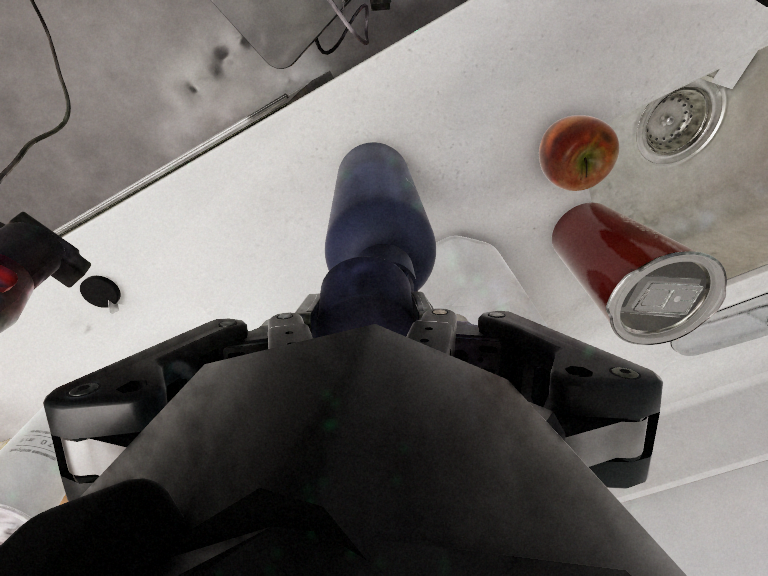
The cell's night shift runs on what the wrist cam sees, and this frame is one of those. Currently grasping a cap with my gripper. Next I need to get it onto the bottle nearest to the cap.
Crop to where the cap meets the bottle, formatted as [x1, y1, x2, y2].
[250, 150, 470, 370]
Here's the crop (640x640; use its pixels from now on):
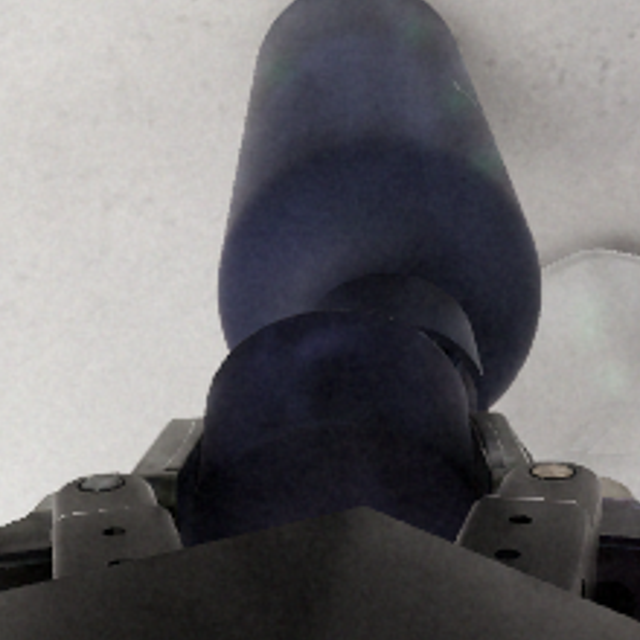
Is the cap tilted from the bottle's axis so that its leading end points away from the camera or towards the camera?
Towards
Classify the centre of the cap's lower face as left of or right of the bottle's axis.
Left
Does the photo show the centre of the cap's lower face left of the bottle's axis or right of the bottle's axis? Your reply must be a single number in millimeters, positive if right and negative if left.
-9.3
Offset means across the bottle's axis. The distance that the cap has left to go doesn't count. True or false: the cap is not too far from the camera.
True
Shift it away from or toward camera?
Away
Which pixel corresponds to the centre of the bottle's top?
(391, 409)
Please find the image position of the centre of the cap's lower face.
(337, 413)
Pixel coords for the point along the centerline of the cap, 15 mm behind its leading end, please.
(337, 476)
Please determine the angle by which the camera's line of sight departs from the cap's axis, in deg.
40°
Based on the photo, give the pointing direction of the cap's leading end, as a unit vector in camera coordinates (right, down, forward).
[-0.03, -0.64, 0.77]
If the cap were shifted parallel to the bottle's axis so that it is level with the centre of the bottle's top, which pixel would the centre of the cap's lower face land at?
(336, 341)
